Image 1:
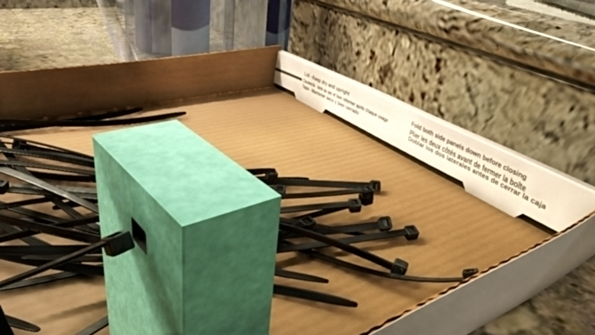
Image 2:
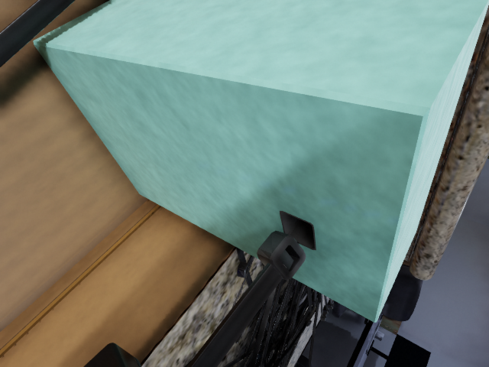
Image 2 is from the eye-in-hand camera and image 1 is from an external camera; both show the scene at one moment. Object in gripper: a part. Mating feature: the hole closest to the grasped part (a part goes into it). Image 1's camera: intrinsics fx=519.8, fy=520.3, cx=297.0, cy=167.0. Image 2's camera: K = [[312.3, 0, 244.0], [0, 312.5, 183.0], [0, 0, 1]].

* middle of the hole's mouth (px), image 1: [138, 235]
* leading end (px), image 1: [130, 237]
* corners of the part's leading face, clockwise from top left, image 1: [123, 228], [131, 229], [137, 247], [128, 245]
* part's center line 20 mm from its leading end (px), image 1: [57, 265]
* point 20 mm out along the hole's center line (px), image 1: [66, 257]
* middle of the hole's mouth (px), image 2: [298, 231]
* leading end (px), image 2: [292, 241]
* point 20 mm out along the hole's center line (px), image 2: [241, 315]
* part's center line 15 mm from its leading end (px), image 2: [246, 301]
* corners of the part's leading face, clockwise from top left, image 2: [275, 226], [292, 230], [309, 255], [292, 250]
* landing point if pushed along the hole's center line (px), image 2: [298, 231]
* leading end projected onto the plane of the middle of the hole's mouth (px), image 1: [139, 235]
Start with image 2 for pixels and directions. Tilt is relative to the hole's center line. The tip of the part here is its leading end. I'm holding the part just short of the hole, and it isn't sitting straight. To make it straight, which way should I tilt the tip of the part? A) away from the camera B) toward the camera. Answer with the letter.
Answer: A
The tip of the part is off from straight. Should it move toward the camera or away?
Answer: away
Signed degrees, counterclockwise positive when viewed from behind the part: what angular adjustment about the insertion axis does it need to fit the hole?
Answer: -27.3
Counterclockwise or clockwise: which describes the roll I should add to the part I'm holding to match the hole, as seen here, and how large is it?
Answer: Clockwise, 27.3°.
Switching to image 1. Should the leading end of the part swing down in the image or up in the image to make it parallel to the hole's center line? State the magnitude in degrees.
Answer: down, 4.1°
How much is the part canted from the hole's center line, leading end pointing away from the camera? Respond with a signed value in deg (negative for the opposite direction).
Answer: -1.3
